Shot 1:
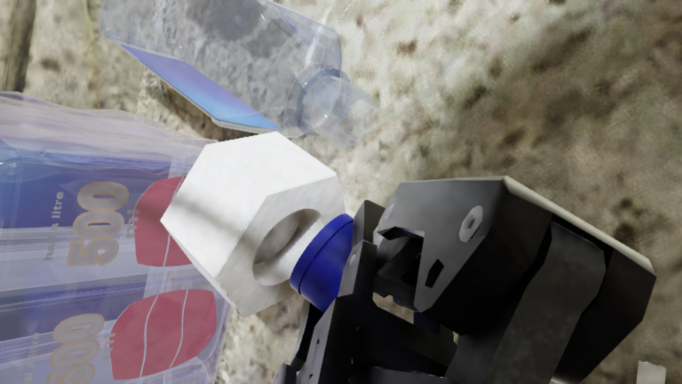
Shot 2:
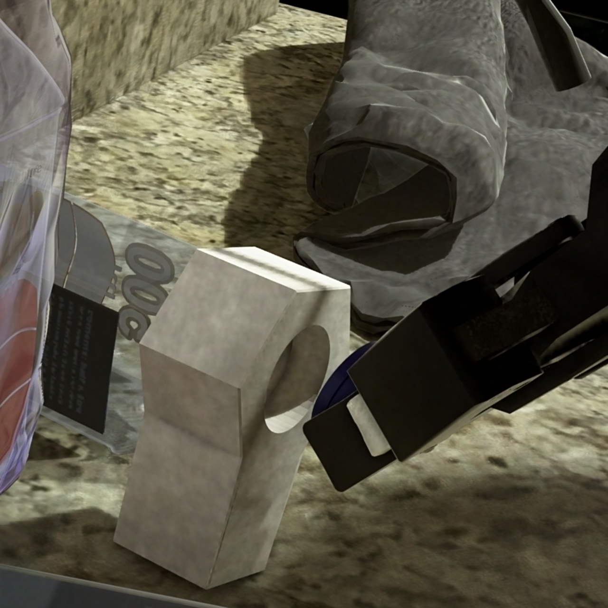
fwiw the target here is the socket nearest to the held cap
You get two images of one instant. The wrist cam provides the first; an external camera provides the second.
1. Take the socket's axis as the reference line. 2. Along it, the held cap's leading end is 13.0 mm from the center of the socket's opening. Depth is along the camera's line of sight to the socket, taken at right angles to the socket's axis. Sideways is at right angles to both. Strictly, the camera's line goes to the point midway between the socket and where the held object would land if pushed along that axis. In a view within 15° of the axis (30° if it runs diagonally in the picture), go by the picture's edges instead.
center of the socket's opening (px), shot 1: x=290, y=247
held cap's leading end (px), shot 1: x=320, y=250
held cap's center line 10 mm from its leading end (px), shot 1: x=342, y=268
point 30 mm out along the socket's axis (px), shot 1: x=347, y=297
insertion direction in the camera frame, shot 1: [-0.69, -0.50, 0.53]
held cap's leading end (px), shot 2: x=349, y=385
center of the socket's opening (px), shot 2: x=297, y=379
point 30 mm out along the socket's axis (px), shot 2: x=385, y=418
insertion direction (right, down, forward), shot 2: [-0.82, -0.35, 0.45]
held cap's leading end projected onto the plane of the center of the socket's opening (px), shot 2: x=312, y=369
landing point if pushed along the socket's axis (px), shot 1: x=296, y=230
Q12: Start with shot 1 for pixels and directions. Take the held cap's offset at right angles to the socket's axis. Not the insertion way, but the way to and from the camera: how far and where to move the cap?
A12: 4 mm farther from the camera
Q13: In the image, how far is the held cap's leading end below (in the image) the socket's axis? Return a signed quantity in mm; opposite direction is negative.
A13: -6
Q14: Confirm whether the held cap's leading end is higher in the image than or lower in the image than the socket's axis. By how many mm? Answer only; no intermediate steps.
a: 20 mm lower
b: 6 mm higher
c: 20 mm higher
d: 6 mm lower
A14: b
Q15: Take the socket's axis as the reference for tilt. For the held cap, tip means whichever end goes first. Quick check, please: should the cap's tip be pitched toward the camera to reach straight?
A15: No
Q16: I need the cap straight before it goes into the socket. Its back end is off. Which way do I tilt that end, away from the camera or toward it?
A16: Toward the camera.
